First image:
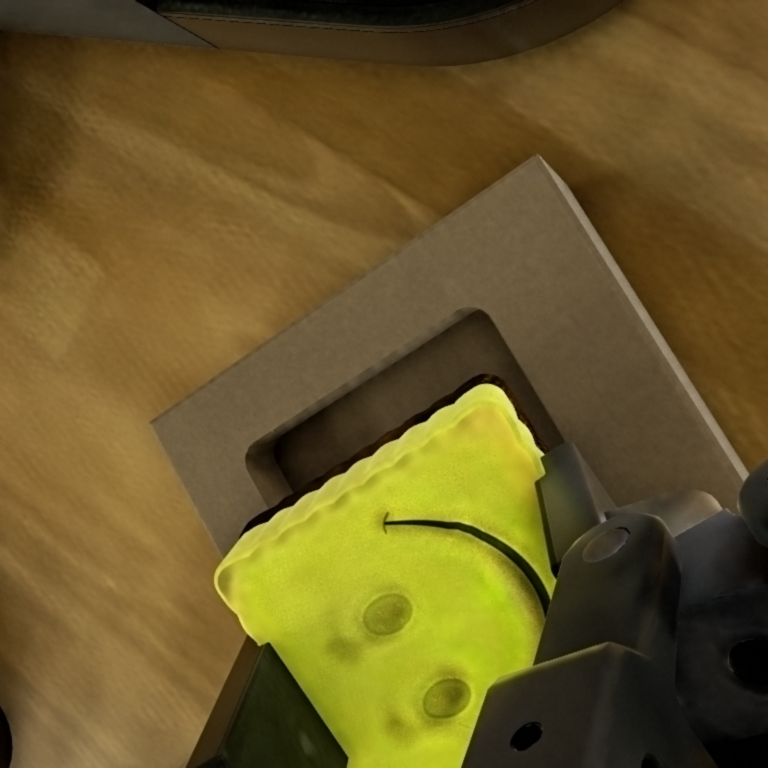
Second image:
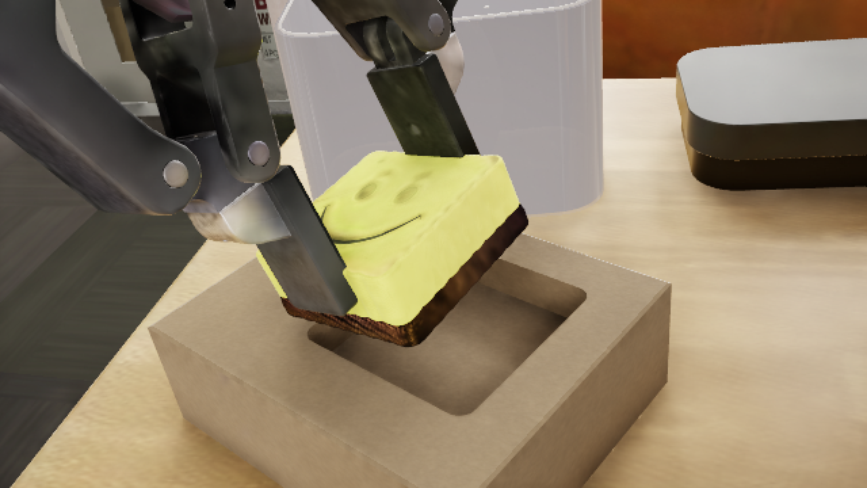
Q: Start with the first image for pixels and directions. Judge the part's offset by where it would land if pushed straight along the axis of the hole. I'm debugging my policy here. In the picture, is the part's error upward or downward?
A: Downward

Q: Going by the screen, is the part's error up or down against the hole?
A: The error is down on the screen.

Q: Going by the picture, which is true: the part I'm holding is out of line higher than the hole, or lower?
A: lower

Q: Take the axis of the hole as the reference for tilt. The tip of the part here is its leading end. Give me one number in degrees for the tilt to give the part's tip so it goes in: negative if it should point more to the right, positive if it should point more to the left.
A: -13°

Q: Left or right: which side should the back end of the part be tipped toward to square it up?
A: Left

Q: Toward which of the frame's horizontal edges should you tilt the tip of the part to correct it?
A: Toward the bottom edge

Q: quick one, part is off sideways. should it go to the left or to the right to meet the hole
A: to the left

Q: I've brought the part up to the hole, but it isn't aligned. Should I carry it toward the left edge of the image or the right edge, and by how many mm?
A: The left edge, 7.2 mm

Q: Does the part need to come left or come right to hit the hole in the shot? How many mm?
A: Left, 7.2 mm
